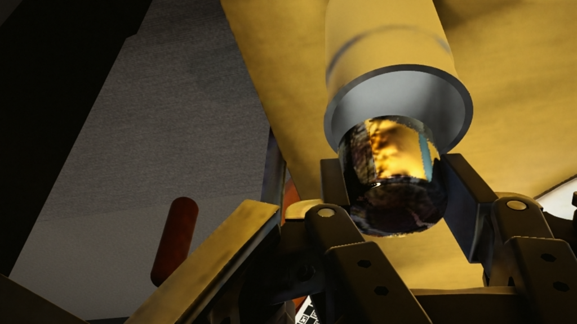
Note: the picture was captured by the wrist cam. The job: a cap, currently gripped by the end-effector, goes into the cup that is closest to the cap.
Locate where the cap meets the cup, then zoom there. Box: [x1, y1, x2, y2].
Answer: [200, 0, 510, 310]
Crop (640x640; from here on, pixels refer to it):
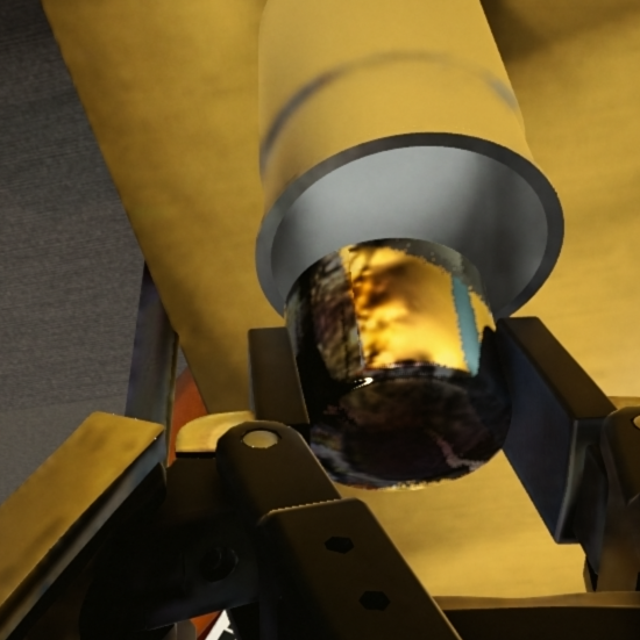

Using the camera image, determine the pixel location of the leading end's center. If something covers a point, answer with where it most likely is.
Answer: (383, 305)

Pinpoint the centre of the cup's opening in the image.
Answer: (405, 252)

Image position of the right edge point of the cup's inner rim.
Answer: (546, 228)

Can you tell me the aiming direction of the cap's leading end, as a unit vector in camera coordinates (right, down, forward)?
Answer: [0.04, -0.76, 0.65]

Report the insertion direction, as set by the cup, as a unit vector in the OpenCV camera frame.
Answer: [0.03, -0.74, 0.67]

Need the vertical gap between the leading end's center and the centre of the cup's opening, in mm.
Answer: 9 mm

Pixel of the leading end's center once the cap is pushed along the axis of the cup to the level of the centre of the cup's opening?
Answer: (378, 270)

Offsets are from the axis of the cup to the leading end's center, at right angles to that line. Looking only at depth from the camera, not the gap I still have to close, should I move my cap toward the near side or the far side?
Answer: Toward the near side.

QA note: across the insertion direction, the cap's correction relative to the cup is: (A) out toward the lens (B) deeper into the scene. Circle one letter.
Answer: A

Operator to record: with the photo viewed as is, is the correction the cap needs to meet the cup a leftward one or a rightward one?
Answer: Rightward

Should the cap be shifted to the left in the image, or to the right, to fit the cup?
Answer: It should be shifted to the right.

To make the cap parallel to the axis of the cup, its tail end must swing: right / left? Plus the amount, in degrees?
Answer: Right, 0.6 deg

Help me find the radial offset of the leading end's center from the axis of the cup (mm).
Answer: 7 mm
